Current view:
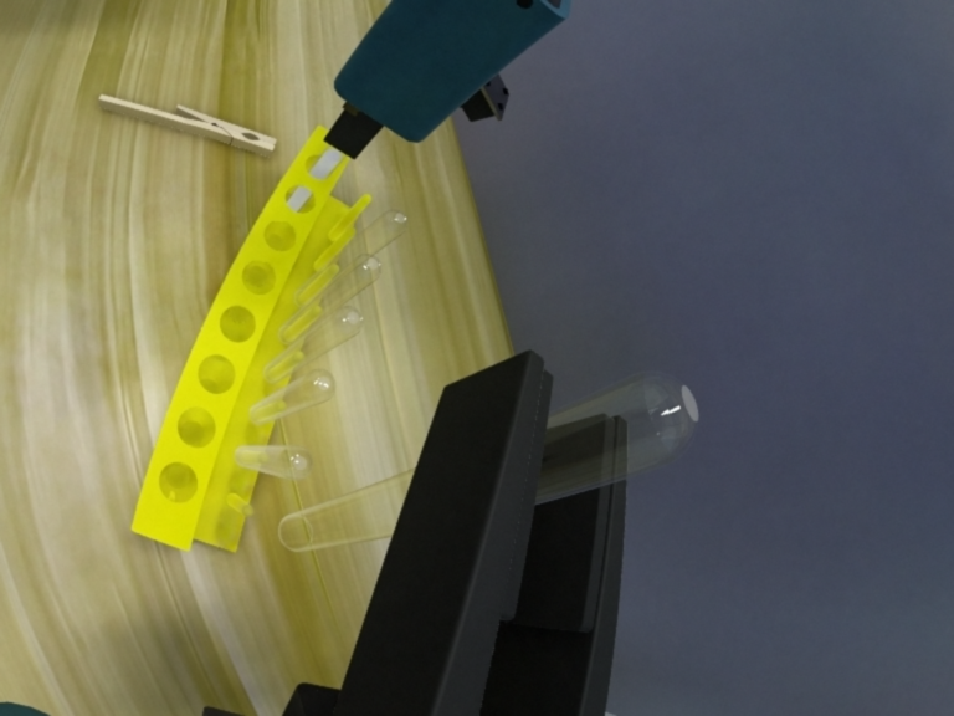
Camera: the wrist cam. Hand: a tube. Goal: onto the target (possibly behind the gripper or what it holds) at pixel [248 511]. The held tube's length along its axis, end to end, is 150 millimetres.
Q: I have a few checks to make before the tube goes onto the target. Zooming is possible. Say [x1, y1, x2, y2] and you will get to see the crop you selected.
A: [200, 480, 330, 610]
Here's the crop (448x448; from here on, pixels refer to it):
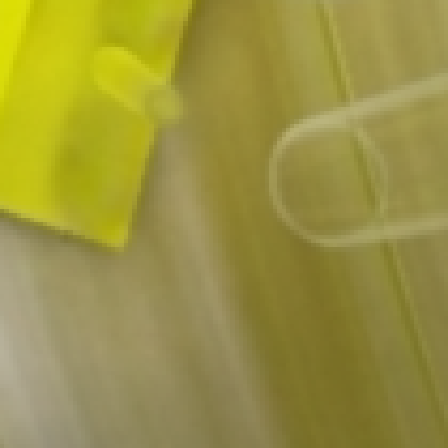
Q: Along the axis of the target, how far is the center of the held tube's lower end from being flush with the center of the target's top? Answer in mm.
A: Can't tell exactly from nearly end-on: probably 70 to 97 mm. A look from the side would help.
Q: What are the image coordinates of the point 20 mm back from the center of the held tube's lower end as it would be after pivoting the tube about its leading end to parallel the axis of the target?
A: (382, 211)
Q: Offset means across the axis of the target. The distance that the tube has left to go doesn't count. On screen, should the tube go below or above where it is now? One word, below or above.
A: below
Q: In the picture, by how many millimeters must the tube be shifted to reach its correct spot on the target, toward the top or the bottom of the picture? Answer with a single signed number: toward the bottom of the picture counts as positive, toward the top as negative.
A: +2 mm
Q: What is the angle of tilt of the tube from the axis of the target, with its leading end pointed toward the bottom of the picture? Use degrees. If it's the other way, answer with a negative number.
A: 13
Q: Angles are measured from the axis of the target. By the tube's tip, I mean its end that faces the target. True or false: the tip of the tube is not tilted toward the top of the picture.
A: True
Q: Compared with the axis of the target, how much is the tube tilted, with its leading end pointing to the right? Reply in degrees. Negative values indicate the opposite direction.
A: -5
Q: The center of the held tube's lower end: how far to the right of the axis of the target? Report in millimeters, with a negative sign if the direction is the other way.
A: 4
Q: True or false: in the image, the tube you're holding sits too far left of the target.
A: False
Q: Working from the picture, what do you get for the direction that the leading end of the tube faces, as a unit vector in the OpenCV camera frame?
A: [-0.67, 0.40, 0.62]
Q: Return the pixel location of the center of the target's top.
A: (167, 109)
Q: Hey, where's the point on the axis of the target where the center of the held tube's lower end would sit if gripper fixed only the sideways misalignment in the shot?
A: (293, 195)
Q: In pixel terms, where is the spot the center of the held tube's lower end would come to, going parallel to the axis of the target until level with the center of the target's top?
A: (192, 100)
